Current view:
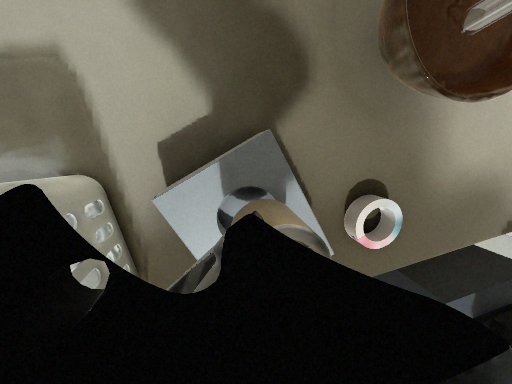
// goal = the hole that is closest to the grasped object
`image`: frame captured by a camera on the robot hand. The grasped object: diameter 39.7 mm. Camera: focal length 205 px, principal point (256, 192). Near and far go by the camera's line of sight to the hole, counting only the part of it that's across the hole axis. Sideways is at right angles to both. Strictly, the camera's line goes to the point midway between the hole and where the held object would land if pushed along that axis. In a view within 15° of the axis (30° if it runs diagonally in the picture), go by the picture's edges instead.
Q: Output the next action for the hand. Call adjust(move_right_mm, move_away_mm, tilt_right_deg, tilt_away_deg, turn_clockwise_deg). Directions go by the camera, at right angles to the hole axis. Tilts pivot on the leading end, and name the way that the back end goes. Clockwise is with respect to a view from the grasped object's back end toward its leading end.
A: adjust(-4.3, -5.6, 2, 1, 0)
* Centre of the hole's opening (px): (249, 217)
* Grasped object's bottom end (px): (264, 232)
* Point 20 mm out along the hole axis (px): (254, 229)
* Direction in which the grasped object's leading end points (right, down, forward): [-0.15, -0.21, 0.97]
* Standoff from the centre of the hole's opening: 18 mm
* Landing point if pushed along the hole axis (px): (258, 221)
